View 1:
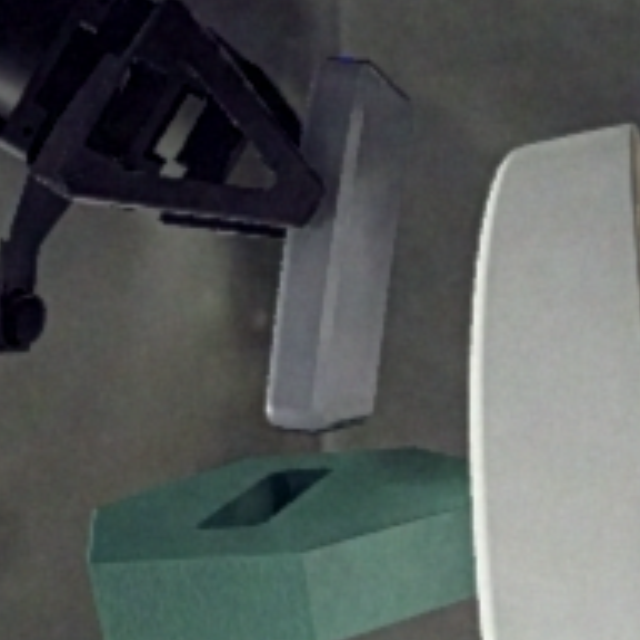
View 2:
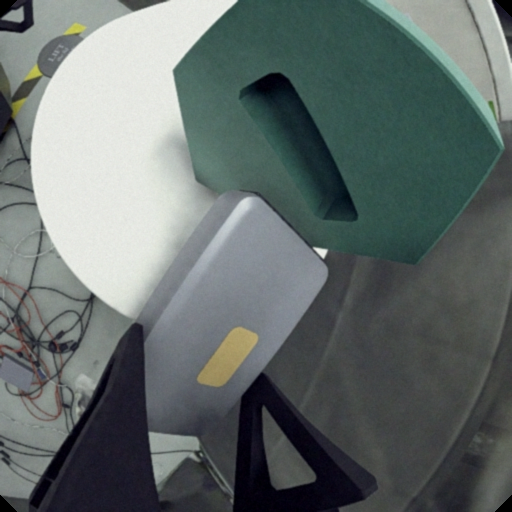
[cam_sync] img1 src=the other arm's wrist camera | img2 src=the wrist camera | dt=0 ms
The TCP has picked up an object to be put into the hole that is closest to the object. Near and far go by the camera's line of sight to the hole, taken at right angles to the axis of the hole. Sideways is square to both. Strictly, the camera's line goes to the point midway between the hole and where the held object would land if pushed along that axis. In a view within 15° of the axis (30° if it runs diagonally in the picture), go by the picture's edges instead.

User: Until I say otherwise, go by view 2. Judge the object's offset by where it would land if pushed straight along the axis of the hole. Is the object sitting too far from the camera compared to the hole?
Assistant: Yes
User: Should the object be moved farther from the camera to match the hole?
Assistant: No
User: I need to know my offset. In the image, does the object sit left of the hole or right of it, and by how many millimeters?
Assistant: Right of it, 11.4 mm
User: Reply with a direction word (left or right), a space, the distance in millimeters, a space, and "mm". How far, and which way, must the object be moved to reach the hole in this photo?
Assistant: left 11.4 mm
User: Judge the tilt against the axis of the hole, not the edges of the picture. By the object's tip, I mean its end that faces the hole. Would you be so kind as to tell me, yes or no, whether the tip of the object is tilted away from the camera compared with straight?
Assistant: No
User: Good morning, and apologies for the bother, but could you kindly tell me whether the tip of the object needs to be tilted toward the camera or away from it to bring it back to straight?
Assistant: Away
